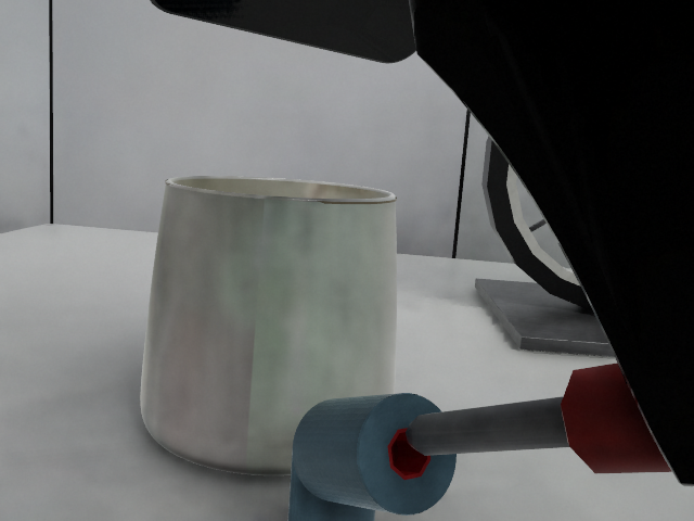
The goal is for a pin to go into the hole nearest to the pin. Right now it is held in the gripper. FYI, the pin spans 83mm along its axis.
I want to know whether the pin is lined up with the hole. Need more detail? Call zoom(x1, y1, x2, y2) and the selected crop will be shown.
zoom(340, 351, 510, 521)
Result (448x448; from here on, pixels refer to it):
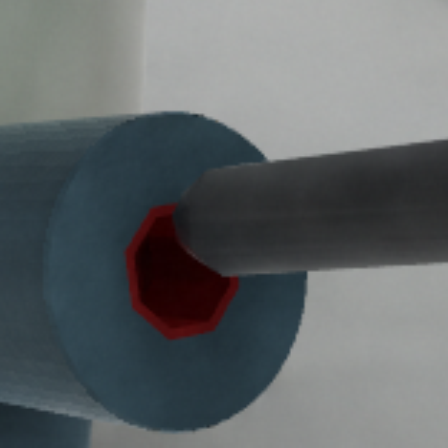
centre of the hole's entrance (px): x=182, y=269
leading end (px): x=196, y=223
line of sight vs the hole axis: 33 degrees
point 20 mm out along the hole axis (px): x=337, y=277
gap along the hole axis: 4 mm
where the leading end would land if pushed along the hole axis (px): x=167, y=222
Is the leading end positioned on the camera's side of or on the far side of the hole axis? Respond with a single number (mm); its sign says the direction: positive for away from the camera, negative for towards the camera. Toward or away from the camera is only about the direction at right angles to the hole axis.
-1
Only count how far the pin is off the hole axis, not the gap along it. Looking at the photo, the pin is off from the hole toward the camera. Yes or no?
Yes
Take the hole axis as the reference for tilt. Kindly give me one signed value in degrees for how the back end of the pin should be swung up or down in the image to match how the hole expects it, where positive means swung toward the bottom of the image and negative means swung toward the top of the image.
+4°
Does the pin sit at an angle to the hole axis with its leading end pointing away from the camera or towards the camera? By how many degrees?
towards, 7 degrees
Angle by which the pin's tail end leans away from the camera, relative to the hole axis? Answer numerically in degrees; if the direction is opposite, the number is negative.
7
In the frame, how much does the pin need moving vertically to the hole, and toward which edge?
4 mm, toward the bottom edge
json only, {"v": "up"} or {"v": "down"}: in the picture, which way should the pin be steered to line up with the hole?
{"v": "down"}
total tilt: 8 degrees
